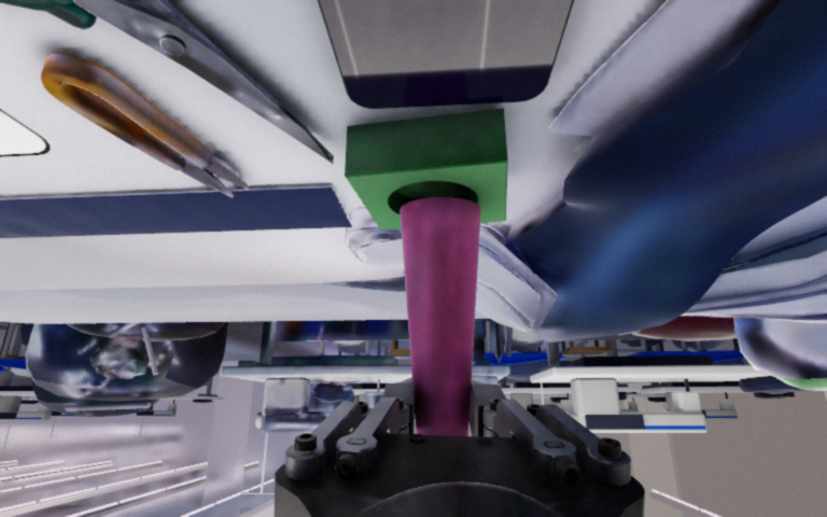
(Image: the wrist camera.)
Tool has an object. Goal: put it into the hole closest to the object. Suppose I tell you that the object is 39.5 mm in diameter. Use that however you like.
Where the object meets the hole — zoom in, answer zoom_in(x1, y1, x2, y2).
zoom_in(190, 120, 550, 480)
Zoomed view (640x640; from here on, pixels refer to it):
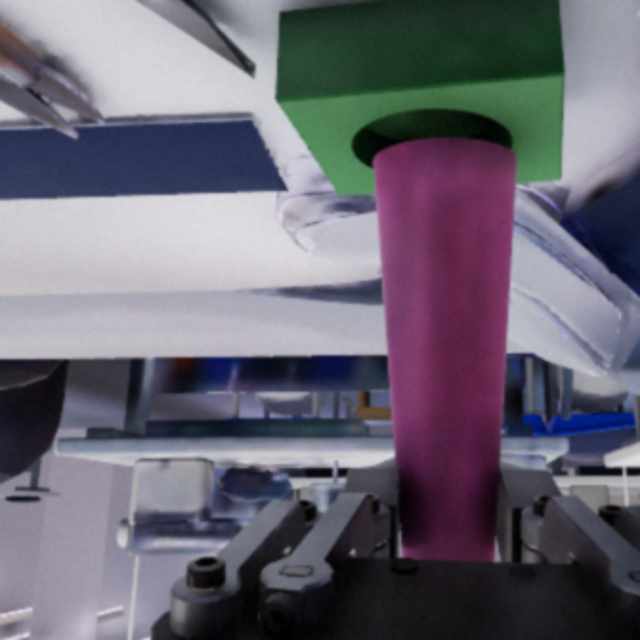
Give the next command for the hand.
Swing the object's rear end 6° to the near side, pivoting on its leading end. Shift the object 3.5 mm left and 3.7 mm to the near side. Then push it straight in.
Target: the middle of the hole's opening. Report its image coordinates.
[431, 147]
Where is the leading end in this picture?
[444, 162]
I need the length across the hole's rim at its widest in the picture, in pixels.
161 px
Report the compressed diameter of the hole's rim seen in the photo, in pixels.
70 px
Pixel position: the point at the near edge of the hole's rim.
[430, 108]
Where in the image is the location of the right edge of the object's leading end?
[516, 161]
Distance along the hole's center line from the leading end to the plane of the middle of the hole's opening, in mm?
2.8 mm
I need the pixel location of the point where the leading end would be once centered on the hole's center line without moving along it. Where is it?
[432, 156]
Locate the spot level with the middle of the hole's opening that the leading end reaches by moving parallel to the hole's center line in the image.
[444, 152]
